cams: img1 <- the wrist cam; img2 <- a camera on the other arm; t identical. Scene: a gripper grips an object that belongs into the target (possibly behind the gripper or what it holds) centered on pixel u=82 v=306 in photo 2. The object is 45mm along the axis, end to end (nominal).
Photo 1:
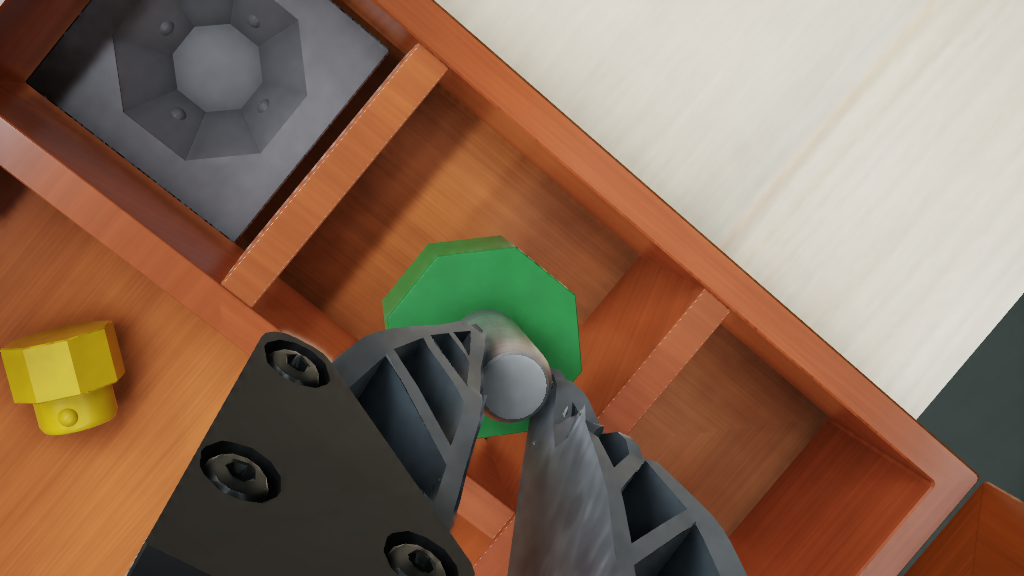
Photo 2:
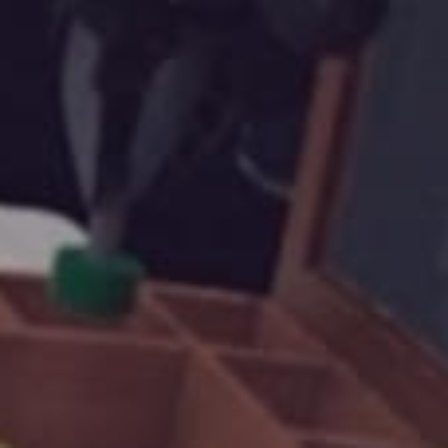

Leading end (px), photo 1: (473, 325)
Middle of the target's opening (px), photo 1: (484, 297)
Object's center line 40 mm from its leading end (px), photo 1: (508, 378)
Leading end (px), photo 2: (91, 302)
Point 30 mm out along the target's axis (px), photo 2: (96, 229)
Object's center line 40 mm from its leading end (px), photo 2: (111, 198)
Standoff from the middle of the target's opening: 3.3 mm
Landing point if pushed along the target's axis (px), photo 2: (89, 310)
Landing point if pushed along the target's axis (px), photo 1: (471, 321)
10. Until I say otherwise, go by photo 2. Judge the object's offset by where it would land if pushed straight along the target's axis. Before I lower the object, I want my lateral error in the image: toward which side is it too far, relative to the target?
The right.
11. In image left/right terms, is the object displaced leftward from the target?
No
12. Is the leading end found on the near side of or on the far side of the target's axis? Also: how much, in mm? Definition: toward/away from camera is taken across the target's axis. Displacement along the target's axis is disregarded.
Near side, 3.9 mm
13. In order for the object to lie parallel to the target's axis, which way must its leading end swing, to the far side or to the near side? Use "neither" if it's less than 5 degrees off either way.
neither
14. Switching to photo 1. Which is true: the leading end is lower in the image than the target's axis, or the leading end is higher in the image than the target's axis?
Lower
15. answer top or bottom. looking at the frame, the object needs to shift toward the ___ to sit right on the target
top
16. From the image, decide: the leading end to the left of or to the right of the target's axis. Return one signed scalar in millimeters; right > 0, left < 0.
-2.3
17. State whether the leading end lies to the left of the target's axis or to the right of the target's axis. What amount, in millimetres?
Left, 2.3 mm
